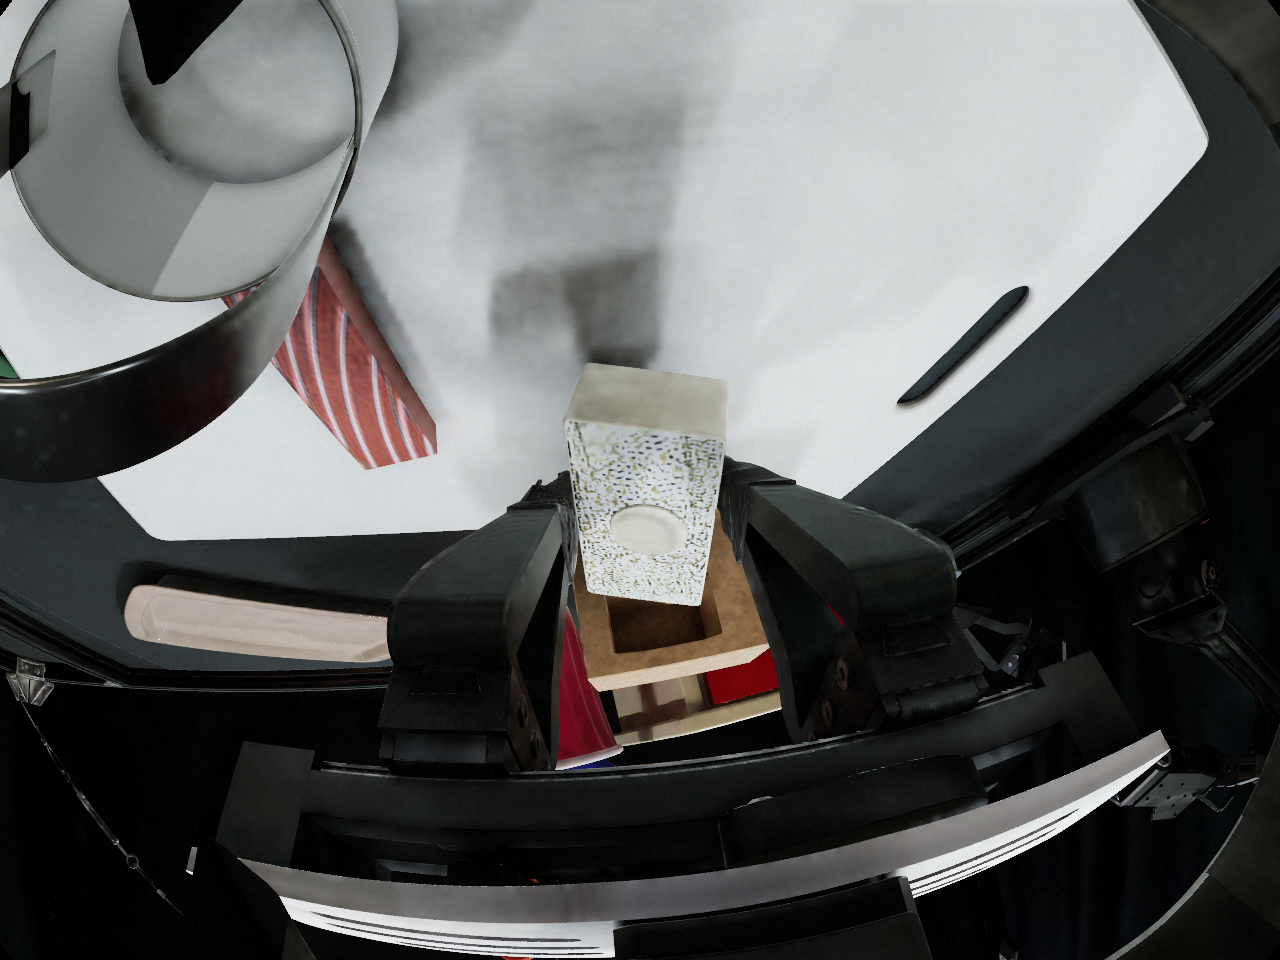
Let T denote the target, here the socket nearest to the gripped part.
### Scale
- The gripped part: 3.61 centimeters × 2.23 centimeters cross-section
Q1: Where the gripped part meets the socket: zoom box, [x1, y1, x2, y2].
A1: [410, 350, 770, 710]
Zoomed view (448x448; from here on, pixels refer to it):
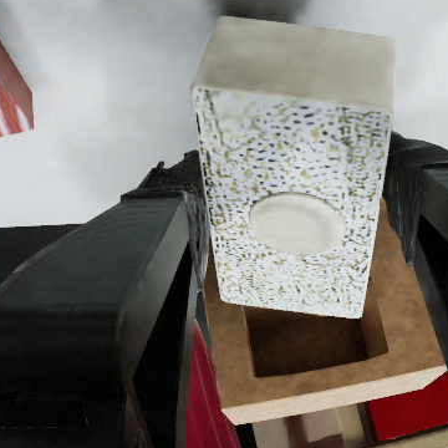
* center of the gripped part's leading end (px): [296, 276]
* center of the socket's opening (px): [314, 327]
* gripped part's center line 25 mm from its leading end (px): [296, 217]
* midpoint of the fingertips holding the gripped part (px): [291, 151]
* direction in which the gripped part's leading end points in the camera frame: [0.01, 0.68, 0.73]
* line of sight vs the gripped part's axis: 33.0°
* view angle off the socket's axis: 13.1°
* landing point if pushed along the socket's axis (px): [295, 288]
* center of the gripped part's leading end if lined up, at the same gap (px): [316, 318]

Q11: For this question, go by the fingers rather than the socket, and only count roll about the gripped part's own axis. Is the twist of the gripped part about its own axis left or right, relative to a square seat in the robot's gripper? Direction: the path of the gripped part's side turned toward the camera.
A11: left

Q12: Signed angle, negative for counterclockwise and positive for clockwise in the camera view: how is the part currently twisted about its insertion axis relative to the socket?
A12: 19.0°

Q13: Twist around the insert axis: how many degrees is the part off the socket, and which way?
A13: 19.0°, clockwise

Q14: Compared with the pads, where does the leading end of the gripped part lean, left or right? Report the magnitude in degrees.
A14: 0.1° left

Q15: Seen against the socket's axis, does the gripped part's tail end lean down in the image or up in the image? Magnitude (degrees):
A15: 15.8° up

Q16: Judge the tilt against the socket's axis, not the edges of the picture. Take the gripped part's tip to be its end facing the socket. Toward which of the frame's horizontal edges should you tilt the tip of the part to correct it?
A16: Toward the top edge

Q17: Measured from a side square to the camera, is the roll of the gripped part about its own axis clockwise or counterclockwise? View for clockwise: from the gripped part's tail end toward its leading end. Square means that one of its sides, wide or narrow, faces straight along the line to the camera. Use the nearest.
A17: clockwise

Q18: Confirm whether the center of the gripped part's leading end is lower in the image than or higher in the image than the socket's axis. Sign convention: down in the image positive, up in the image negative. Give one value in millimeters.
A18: -11.2

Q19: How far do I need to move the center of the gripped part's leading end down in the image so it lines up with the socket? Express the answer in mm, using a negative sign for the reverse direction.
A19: 11.2
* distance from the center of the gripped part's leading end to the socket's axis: 12.3 mm
